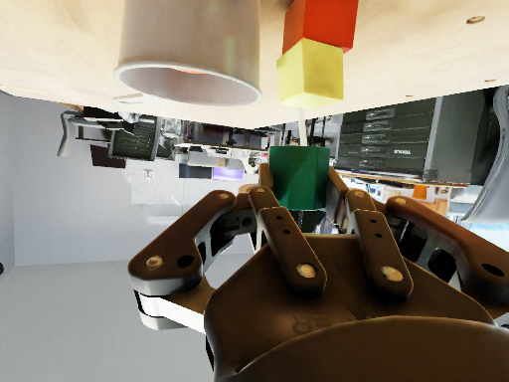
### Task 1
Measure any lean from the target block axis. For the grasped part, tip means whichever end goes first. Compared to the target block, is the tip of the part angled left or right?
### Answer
Left.
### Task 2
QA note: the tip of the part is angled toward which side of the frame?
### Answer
Left
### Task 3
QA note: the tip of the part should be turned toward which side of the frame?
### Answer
Right
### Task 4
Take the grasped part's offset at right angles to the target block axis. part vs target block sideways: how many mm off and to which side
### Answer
4 mm, left
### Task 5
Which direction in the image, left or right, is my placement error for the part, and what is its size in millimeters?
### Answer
Left, 4 mm
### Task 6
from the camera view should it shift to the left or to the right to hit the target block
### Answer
to the right
